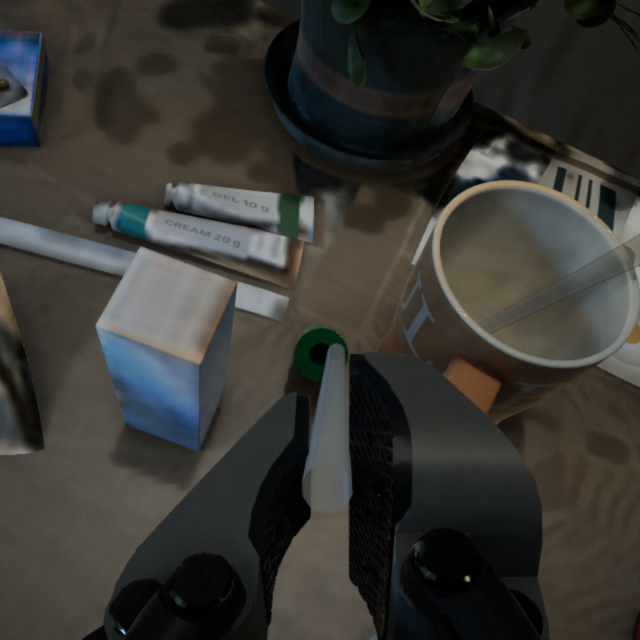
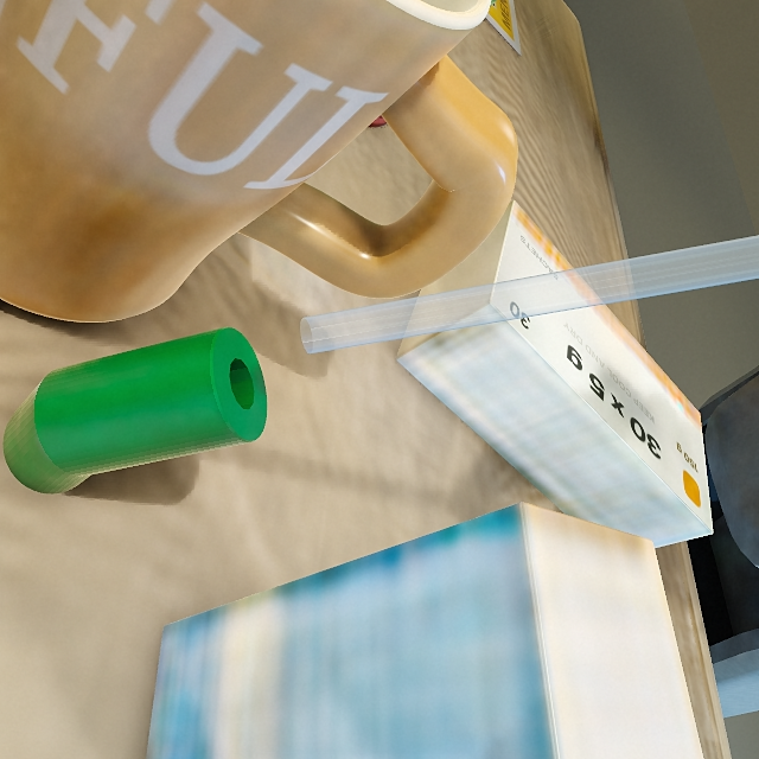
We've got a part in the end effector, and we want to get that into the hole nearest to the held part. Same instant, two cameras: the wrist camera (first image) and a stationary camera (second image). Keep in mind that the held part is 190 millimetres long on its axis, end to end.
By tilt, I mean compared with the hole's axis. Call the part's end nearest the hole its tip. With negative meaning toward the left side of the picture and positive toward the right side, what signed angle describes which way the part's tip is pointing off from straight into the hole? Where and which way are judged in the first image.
+3°
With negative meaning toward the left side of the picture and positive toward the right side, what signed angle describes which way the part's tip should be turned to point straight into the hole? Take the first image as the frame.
-3°
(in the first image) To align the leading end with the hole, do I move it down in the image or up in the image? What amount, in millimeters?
3 mm down
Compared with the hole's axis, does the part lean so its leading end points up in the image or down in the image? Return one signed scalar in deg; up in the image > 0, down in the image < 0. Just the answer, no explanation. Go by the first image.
1
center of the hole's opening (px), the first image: (321, 355)
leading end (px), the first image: (336, 351)
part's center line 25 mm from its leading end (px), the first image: (335, 358)
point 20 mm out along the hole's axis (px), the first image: (322, 359)
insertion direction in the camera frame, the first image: [-0.02, -0.04, 1.00]
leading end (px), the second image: (306, 335)
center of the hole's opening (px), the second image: (242, 383)
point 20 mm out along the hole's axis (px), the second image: (325, 365)
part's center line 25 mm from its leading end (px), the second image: (420, 315)
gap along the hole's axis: 18 mm
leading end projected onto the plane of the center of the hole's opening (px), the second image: (231, 353)
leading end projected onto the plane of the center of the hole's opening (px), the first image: (334, 348)
